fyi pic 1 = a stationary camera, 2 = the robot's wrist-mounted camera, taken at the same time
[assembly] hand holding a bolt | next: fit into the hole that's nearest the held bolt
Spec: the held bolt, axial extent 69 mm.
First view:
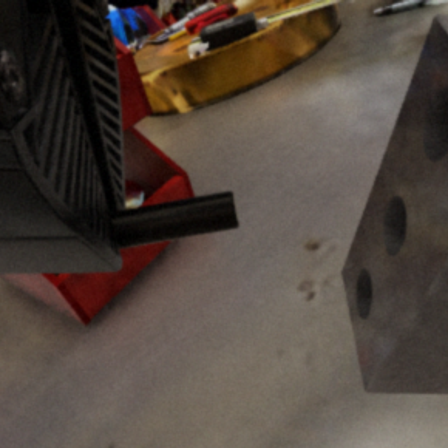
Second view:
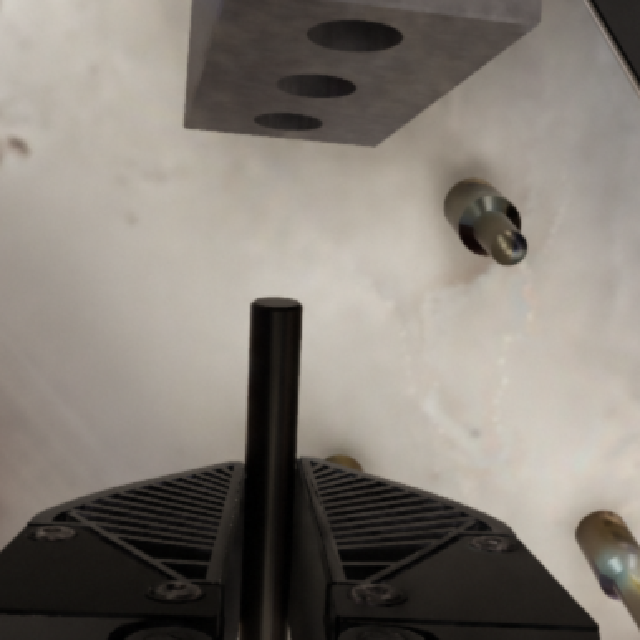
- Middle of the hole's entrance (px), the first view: [394, 225]
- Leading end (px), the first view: [236, 209]
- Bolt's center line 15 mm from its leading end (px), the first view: [170, 220]
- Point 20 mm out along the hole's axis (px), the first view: [303, 221]
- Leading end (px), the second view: [276, 302]
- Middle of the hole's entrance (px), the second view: [315, 86]
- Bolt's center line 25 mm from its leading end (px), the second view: [270, 455]
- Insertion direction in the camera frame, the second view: [0.06, -0.99, 0.09]
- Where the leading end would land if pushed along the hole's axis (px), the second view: [289, 85]
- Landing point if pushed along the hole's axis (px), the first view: [388, 216]
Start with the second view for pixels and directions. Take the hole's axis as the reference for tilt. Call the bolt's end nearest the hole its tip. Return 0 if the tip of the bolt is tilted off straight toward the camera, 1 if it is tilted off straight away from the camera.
0
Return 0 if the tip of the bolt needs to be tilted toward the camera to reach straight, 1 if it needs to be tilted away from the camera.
1
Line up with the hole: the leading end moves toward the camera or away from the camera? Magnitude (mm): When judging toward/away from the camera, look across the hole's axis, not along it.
Toward, 0.3 mm
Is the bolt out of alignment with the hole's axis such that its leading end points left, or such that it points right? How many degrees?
Left, 1°
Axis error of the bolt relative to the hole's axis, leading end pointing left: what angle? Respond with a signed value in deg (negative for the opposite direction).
1
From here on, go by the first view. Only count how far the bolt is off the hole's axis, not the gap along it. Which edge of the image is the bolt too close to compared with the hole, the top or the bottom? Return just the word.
top
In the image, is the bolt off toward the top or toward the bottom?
Top
